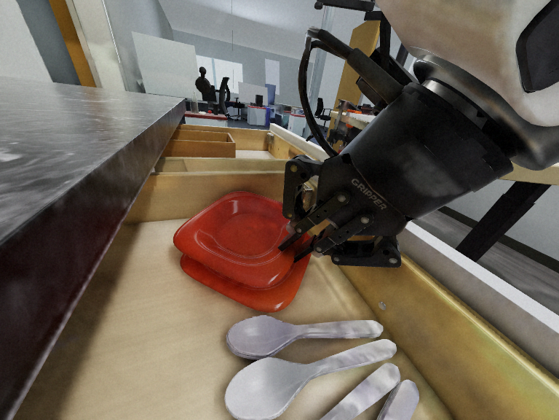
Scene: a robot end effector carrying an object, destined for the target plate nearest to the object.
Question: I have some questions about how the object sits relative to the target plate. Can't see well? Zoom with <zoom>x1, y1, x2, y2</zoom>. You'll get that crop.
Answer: <zoom>130, 130, 350, 350</zoom>
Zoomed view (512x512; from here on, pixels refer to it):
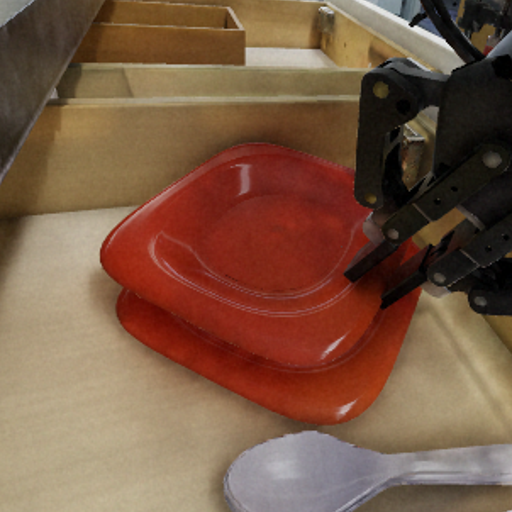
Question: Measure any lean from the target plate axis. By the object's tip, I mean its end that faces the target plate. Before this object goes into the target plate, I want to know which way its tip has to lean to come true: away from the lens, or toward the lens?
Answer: Toward the lens
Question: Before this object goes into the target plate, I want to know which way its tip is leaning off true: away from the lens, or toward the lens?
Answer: Away from the lens
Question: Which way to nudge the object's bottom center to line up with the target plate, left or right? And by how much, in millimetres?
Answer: Right, 8.9 mm
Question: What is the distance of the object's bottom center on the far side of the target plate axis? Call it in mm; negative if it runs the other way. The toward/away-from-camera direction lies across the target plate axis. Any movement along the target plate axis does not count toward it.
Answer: +5.2
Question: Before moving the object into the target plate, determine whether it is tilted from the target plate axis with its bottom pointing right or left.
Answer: Right
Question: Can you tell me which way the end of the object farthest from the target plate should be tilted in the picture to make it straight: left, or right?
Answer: Right
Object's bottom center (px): [276, 237]
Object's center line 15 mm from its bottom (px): [276, 219]
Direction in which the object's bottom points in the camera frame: [-0.10, 0.80, 0.59]
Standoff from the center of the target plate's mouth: 20.3 mm
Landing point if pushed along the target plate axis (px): [275, 262]
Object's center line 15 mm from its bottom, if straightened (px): [277, 218]
